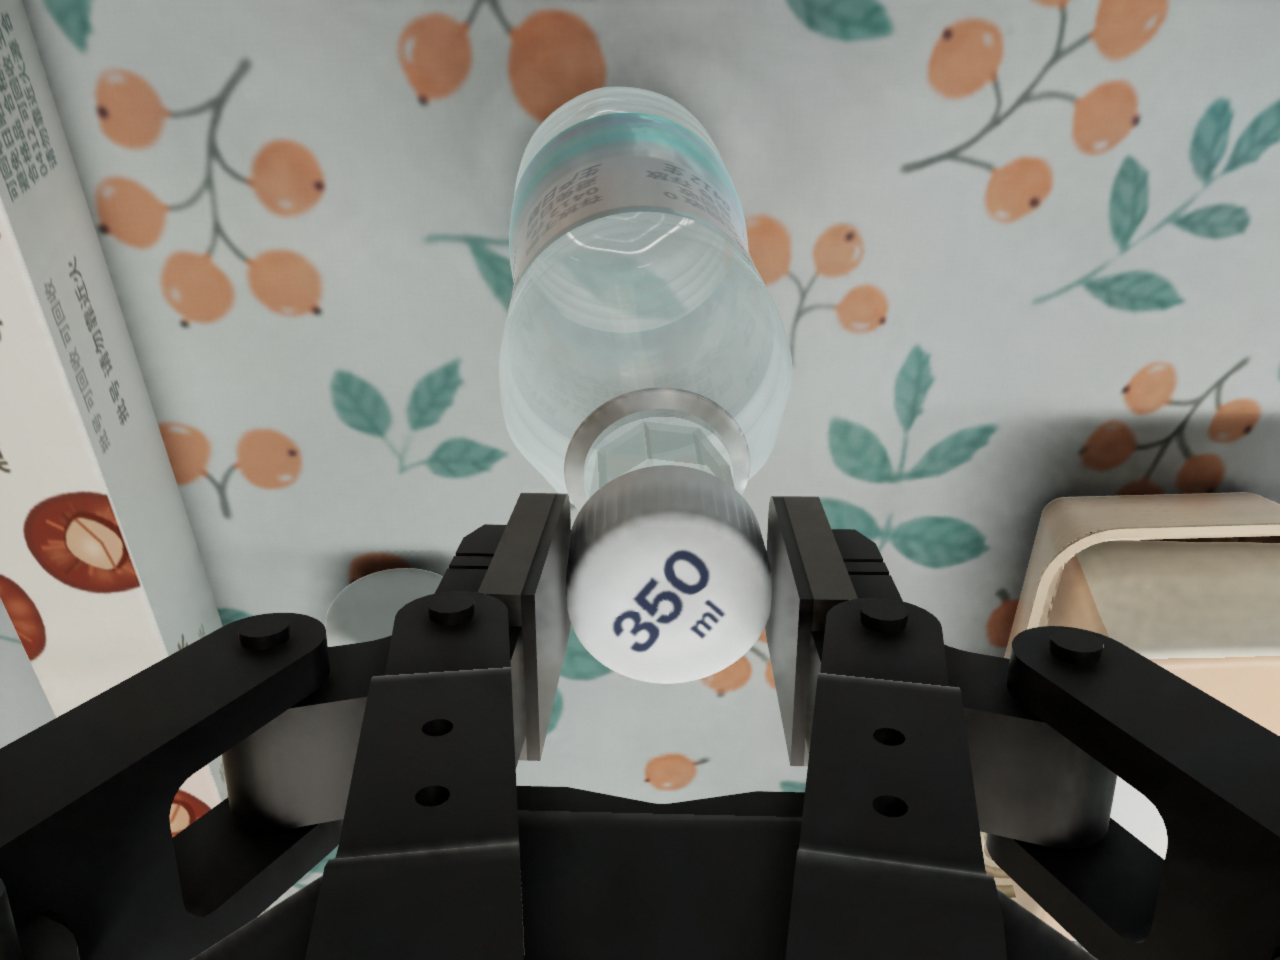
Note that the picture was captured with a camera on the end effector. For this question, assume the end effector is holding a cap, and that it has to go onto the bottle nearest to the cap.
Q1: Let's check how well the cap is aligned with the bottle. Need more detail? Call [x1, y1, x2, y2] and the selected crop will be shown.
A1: [570, 380, 880, 690]
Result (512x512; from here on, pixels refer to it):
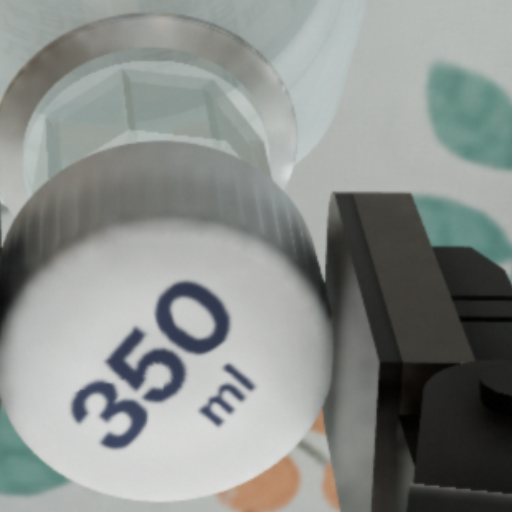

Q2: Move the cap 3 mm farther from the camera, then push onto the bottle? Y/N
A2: No. Swing the cap's back end 7° farther from the camera, pivoting on its leading end. Then make that move, and slide it straight on.

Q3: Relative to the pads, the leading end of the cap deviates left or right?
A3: Left

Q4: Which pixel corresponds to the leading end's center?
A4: (157, 282)

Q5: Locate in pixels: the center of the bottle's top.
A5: (154, 231)

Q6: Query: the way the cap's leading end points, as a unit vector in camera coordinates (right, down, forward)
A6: [-0.03, -0.46, 0.89]

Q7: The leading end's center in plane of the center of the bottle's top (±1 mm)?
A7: No

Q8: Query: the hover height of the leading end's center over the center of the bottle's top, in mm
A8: 11 mm

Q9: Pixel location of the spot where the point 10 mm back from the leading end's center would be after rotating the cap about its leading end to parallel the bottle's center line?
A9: (165, 352)

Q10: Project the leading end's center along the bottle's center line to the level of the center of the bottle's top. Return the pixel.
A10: (148, 210)
